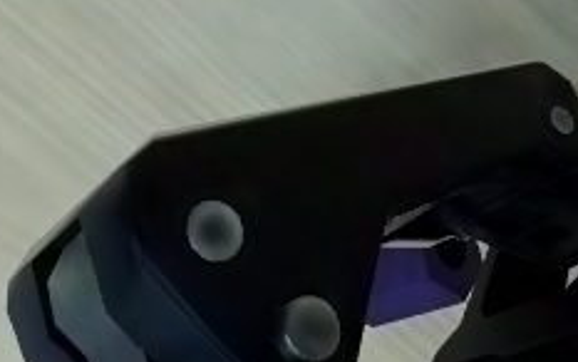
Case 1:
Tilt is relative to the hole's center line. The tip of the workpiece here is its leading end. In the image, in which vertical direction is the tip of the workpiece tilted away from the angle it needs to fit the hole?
Down
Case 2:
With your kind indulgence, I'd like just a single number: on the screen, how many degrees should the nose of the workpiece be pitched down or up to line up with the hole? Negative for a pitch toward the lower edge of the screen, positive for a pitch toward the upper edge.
+14°
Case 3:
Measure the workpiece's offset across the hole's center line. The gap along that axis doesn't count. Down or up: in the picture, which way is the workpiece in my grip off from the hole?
up
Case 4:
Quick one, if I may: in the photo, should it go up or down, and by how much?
Down, 3.9 mm
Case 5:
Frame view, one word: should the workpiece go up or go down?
down
